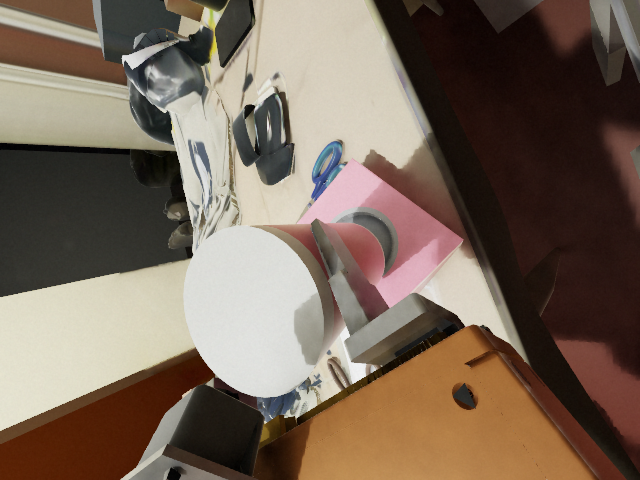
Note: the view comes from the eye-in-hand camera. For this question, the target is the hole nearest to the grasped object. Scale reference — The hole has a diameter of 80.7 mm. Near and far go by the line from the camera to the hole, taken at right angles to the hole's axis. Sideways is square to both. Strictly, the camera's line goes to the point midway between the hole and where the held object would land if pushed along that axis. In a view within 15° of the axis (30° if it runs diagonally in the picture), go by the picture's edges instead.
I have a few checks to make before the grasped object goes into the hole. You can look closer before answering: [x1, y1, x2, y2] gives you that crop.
[200, 160, 430, 390]
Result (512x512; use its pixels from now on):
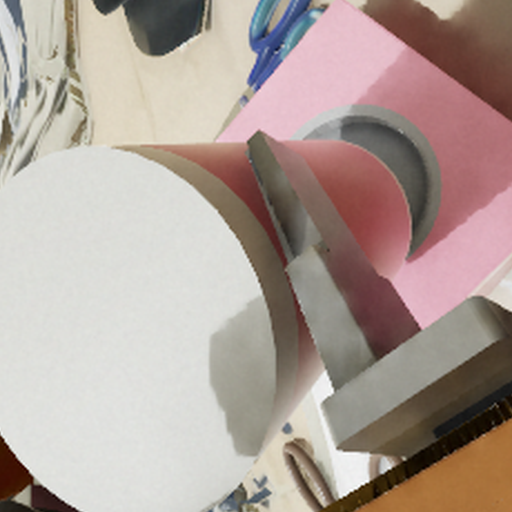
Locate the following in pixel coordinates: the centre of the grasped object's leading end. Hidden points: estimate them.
[325, 223]
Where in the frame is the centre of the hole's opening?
[350, 188]
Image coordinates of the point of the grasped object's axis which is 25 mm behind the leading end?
[308, 232]
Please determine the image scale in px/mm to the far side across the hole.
1.8
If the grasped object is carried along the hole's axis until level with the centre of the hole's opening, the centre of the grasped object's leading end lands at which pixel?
[345, 229]
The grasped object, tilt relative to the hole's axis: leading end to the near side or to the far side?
Far side
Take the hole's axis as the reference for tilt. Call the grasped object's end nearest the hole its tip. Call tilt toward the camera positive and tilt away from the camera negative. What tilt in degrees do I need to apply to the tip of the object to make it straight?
+7.3°
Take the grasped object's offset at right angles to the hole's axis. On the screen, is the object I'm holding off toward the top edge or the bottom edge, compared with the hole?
bottom
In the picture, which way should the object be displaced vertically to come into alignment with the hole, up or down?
Up
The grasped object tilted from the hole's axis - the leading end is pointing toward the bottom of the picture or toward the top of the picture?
Up
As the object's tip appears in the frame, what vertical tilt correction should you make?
Tip tilted down
